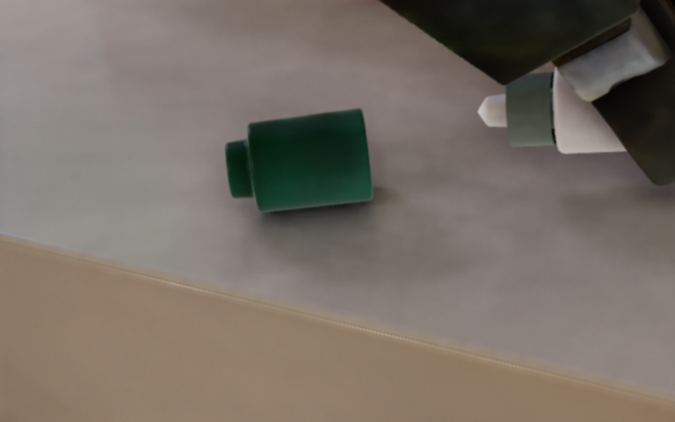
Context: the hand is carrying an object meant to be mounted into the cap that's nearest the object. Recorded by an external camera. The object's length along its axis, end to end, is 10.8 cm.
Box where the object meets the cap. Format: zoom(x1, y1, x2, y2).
zoom(290, 0, 650, 360)
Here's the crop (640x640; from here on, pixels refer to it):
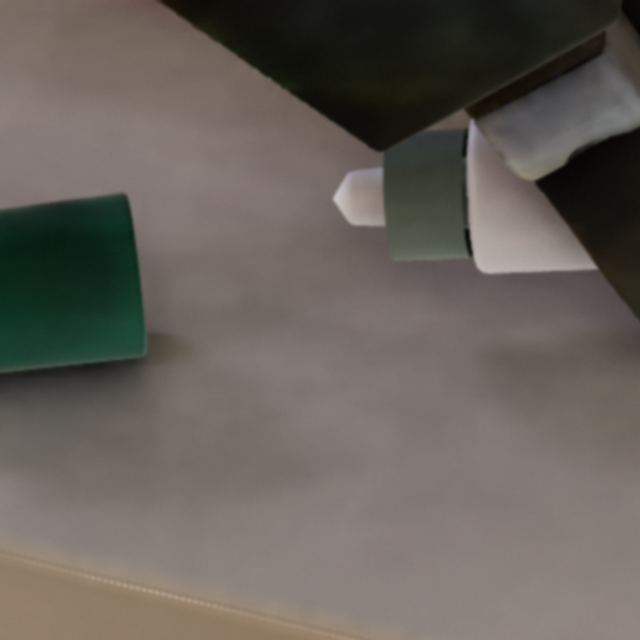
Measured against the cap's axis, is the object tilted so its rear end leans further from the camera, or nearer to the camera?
nearer
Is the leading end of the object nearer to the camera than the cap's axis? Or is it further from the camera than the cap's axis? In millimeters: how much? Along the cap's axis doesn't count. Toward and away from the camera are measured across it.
Can't tell exactly from this view: probably between 10 mm nearer and 13 mm further. I'd look again from closer, or from another side.
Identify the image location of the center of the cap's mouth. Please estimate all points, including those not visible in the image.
[136, 274]
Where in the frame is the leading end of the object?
[332, 198]
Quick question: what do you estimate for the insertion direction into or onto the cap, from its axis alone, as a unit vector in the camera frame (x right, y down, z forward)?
[-0.99, 0.12, -0.01]
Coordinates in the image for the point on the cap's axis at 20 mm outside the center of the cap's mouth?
[313, 252]
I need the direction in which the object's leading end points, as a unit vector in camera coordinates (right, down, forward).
[-0.97, 0.03, 0.24]
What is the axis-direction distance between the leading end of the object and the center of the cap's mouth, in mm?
23 mm
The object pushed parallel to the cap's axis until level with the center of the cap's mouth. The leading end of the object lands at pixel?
[130, 223]
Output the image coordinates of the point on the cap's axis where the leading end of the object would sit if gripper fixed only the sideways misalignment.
[338, 249]
